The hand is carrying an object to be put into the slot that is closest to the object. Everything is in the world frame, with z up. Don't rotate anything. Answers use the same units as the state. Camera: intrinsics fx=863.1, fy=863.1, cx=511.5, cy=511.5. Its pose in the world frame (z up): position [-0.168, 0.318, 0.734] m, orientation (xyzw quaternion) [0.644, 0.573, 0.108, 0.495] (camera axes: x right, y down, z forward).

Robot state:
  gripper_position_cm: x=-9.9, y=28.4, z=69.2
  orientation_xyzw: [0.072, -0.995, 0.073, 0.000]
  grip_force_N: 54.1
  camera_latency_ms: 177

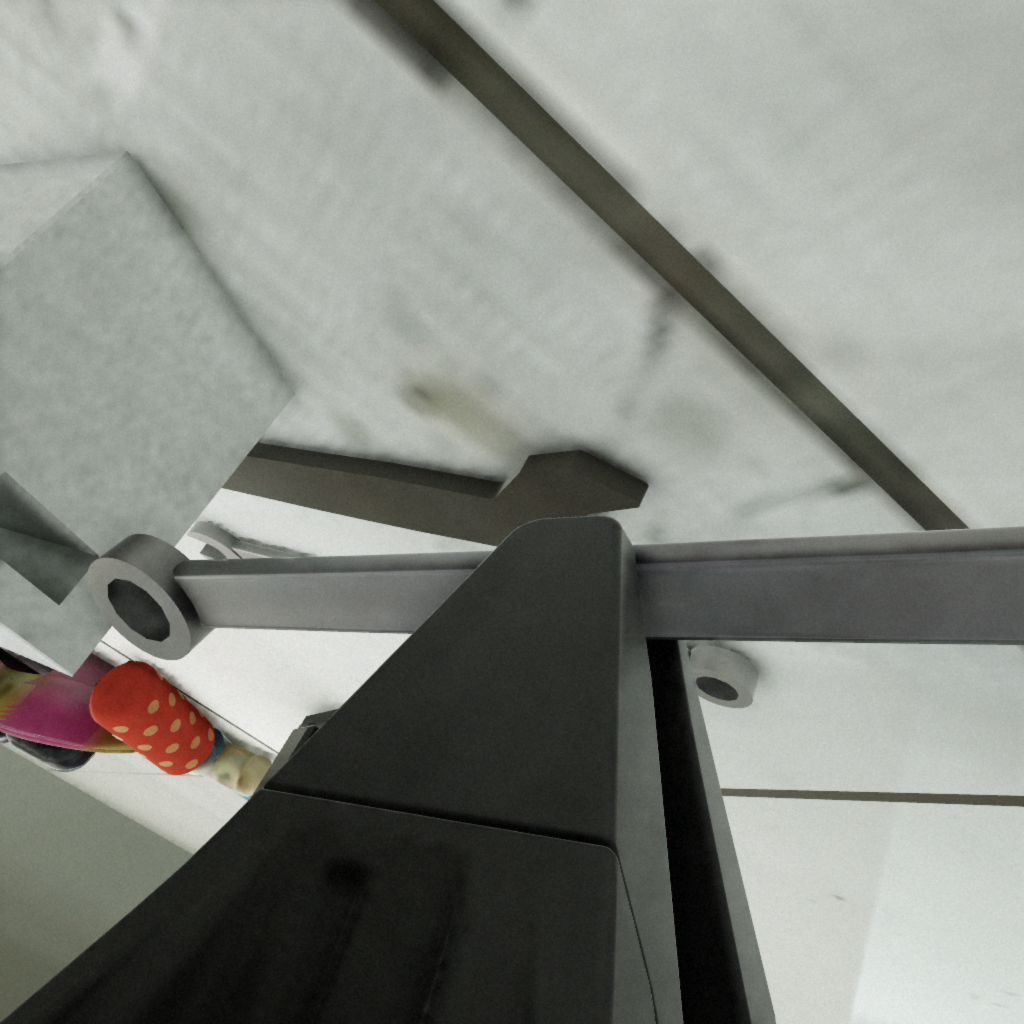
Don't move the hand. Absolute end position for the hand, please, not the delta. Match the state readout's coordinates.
x=-9.9, y=28.4, z=69.2

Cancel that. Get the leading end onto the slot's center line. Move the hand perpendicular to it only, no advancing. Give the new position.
x=-10.2, y=28.4, z=68.8

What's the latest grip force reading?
54.1 N
